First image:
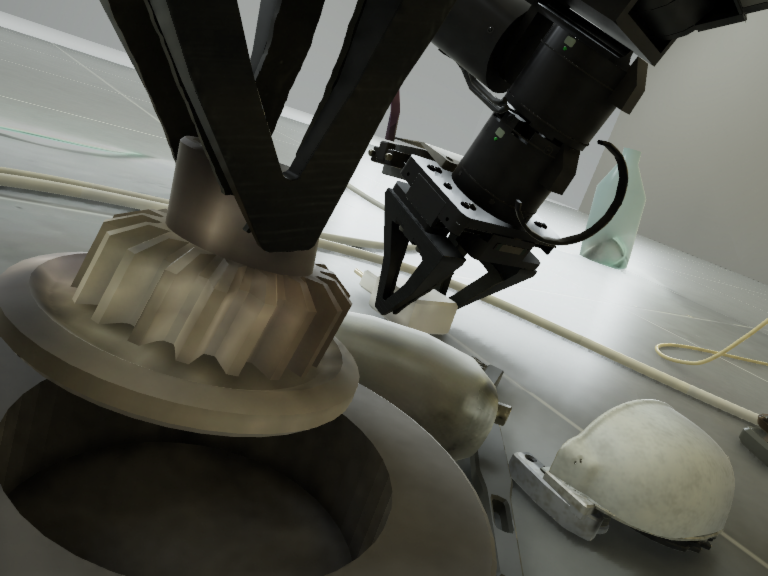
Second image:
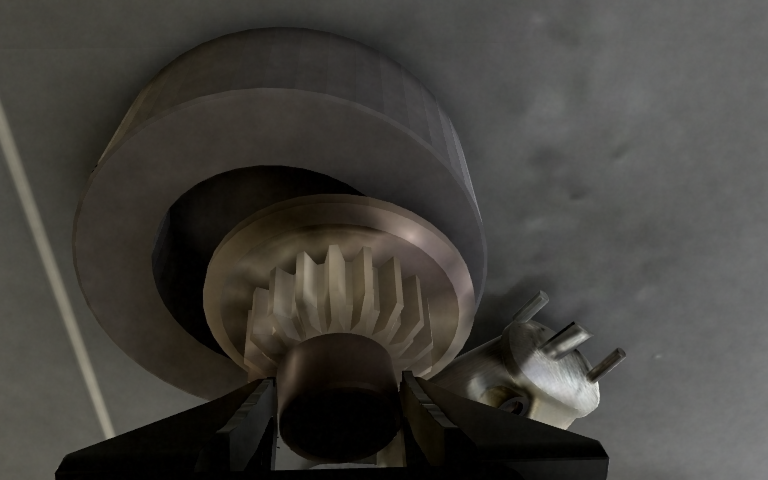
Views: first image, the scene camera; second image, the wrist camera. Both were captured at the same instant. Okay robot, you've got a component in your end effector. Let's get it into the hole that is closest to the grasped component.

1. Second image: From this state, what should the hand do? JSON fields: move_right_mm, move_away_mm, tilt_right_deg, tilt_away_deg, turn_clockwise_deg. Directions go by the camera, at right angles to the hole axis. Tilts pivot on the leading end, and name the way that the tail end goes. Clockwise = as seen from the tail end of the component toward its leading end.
{"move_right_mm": -17.9, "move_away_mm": 5.8, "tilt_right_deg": 0, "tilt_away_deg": -4, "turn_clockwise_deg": 0}
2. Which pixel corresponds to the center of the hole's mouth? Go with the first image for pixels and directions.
[215, 445]
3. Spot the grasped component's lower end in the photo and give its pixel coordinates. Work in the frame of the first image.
[190, 344]
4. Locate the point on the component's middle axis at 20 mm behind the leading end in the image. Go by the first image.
[218, 265]
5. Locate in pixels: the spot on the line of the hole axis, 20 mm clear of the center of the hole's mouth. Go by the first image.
[240, 364]
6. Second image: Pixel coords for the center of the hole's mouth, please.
[284, 279]
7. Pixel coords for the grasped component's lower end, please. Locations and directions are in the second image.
[341, 299]
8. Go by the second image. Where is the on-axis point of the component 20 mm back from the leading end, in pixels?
[340, 350]
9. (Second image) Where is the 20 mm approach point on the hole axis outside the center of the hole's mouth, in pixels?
[279, 322]
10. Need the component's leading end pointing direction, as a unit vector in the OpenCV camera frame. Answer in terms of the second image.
[-0.04, -0.63, 0.77]
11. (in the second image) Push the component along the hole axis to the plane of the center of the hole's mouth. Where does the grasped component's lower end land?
[341, 268]
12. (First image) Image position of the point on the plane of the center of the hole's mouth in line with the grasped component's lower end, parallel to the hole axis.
[174, 400]
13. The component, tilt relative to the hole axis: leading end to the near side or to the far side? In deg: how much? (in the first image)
1 degree to the near side
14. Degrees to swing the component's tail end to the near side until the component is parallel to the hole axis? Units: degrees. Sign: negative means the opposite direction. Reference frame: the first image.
1
